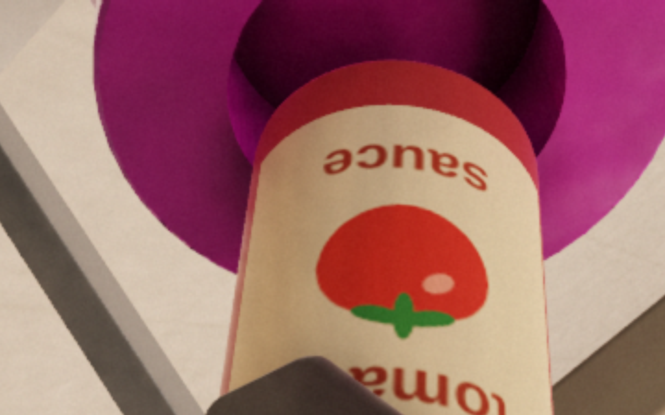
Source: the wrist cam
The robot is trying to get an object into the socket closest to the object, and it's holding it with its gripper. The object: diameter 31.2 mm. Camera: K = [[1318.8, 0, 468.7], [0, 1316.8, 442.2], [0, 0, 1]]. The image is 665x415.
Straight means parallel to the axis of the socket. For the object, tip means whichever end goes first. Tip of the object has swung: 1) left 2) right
2
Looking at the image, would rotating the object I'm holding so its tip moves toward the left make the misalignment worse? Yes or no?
No
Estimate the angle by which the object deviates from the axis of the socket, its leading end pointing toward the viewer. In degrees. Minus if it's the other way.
-1
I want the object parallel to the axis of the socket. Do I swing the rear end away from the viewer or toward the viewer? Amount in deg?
away, 1°
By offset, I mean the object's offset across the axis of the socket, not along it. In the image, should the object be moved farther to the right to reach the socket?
Yes
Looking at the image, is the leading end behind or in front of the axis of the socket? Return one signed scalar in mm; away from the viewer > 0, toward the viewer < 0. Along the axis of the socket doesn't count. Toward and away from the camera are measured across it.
8
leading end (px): (396, 172)
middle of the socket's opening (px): (399, 97)
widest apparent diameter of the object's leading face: 281 px
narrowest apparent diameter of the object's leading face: 220 px
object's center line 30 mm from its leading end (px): (388, 373)
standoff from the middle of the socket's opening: 2 mm
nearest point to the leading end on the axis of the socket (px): (401, 110)
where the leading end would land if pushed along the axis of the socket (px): (394, 159)
